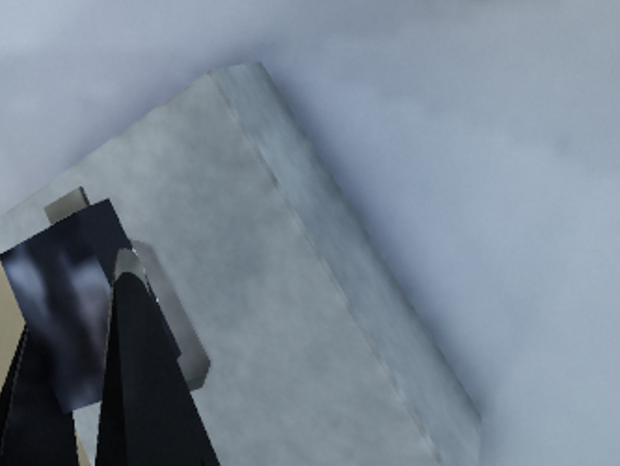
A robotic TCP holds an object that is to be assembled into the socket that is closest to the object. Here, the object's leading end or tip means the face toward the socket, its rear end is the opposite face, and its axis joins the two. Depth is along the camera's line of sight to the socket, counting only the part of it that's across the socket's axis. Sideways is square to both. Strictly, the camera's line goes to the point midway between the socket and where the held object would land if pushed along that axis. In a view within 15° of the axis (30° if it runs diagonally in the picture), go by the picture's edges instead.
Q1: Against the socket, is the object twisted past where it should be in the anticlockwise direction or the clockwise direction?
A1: clockwise

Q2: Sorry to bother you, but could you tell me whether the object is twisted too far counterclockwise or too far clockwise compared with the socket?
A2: Clockwise

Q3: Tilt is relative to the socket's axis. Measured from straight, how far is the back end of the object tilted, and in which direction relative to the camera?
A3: 3.1°, toward the camera

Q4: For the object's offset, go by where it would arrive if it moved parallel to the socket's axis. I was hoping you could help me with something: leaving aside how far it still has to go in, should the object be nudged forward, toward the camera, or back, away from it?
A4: back

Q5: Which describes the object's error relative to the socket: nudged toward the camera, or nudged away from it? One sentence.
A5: It's nudged toward the camera.

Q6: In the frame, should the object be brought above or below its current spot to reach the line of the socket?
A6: Below

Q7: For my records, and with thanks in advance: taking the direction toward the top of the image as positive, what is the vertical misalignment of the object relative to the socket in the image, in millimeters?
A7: +8.8 mm

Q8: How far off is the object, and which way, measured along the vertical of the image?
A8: 8.8 mm toward the top
